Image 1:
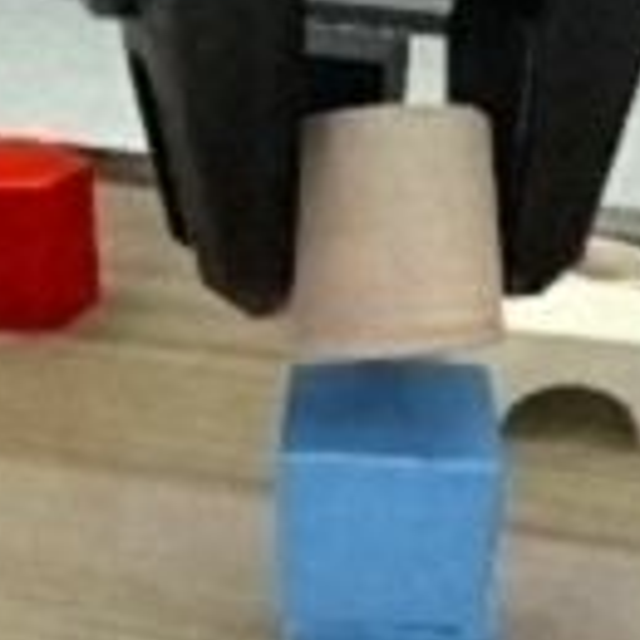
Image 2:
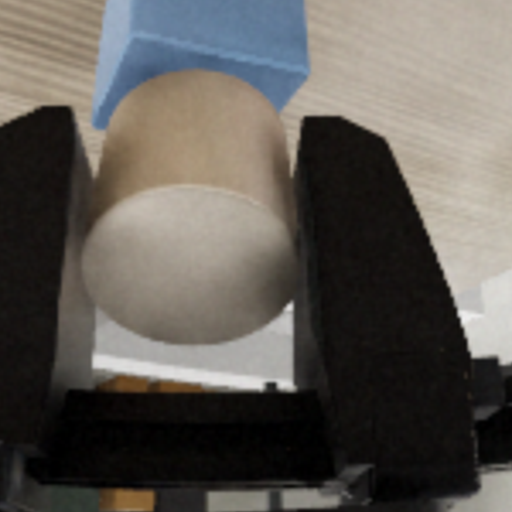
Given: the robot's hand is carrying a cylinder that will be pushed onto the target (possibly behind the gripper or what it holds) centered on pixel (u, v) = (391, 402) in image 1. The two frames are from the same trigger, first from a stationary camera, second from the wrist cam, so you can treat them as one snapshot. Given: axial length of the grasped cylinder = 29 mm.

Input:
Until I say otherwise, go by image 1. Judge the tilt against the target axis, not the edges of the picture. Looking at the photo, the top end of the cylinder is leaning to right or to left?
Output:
left
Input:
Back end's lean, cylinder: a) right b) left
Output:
b
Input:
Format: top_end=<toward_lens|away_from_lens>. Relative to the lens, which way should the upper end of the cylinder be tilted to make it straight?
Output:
top_end=toward_lens
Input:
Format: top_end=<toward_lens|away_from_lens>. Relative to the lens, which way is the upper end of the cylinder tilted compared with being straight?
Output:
top_end=away_from_lens
